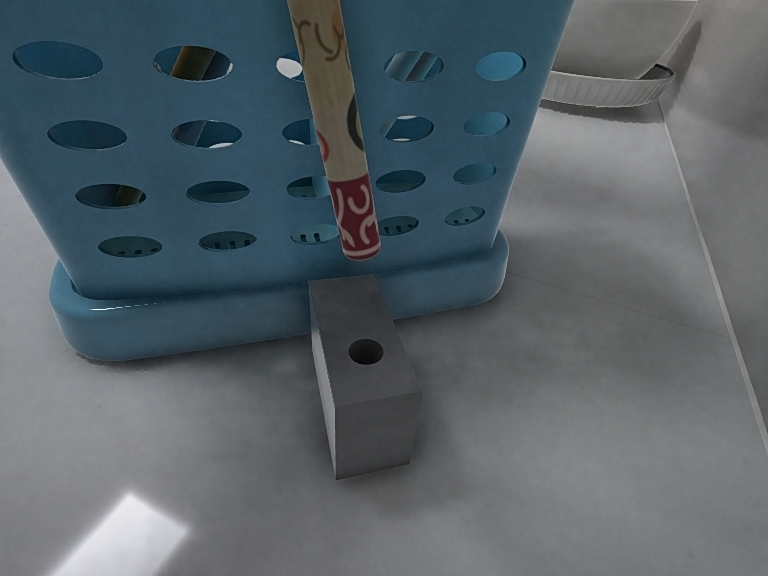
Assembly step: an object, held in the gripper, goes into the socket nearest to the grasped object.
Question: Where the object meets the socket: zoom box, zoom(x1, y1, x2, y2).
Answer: zoom(160, 140, 480, 460)
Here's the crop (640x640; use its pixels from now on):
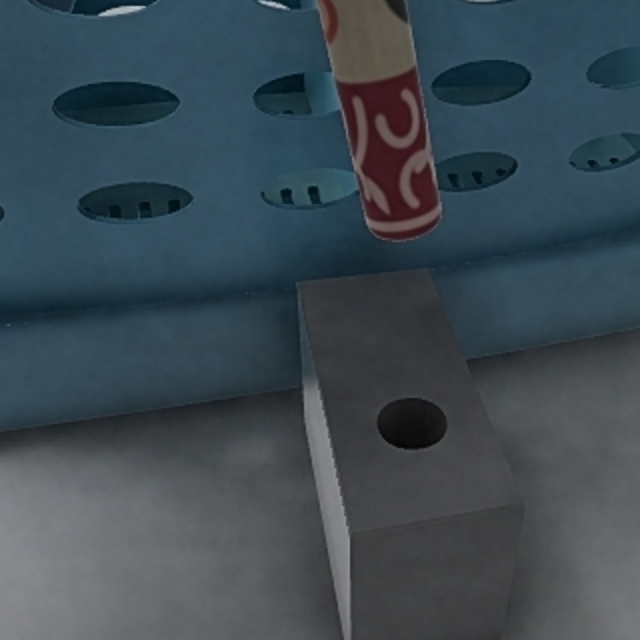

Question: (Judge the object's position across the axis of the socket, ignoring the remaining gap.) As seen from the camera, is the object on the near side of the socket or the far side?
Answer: near

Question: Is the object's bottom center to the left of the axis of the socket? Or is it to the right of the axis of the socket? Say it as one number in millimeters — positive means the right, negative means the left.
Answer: -2

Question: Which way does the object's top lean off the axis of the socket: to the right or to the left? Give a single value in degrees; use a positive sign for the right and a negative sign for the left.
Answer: -12

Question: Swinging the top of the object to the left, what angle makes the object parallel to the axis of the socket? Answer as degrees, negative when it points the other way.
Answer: -12

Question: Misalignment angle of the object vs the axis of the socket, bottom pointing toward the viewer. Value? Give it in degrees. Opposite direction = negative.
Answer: 6

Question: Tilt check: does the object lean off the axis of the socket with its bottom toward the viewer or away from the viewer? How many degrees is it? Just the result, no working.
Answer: Toward, 6°

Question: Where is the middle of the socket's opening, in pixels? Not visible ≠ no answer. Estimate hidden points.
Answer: (412, 422)

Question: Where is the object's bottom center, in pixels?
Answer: (406, 227)

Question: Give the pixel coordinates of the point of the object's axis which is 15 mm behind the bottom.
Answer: (376, 74)

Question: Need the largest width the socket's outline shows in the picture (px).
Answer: 70 px

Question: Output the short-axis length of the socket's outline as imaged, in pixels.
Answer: 51 px

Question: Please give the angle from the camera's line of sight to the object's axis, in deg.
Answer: 63°

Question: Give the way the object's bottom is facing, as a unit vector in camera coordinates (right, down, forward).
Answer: [0.15, 0.84, 0.53]

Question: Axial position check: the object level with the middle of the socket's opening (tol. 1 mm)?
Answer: No

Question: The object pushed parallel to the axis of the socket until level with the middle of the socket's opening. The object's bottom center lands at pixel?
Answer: (397, 439)
